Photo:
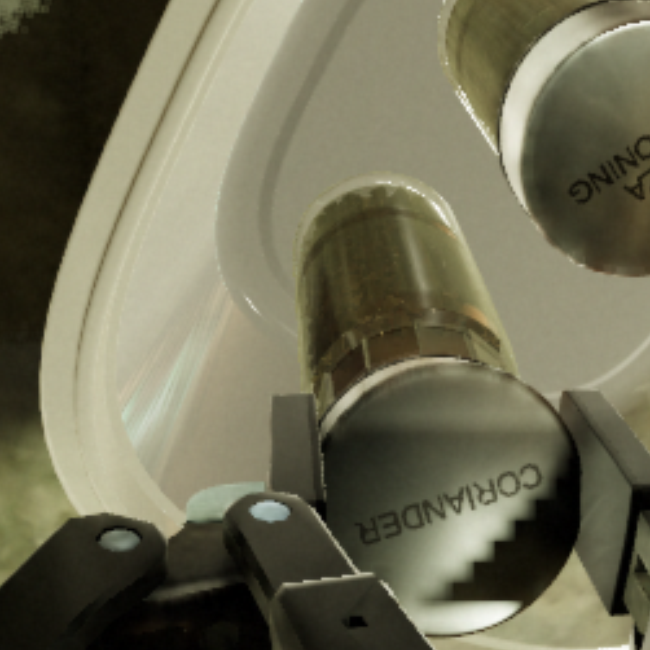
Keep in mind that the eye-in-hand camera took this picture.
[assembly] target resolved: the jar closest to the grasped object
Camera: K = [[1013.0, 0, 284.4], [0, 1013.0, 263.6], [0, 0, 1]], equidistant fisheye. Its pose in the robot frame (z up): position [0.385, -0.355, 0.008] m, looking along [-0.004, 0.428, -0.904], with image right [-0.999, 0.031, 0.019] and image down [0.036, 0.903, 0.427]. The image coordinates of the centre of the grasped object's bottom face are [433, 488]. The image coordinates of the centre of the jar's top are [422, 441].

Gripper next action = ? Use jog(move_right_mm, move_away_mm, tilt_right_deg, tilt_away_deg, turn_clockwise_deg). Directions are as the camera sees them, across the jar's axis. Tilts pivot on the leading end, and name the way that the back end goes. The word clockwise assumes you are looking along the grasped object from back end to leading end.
jog(0.0, -0.1, -7, 28, 0)
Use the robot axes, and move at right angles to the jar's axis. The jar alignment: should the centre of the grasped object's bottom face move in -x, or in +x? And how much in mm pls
0 mm
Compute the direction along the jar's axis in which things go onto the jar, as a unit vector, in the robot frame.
[0.00, 0.00, -1.00]
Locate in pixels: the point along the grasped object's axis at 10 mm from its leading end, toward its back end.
[444, 498]
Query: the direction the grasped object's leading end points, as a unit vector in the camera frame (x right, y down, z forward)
[-0.02, 0.06, 1.00]
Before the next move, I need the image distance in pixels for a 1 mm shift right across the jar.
5.7
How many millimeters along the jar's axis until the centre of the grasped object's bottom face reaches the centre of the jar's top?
13 mm
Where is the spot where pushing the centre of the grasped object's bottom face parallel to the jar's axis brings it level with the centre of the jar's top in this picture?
[422, 441]
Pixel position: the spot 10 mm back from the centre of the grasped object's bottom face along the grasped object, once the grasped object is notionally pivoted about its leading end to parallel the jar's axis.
[442, 527]
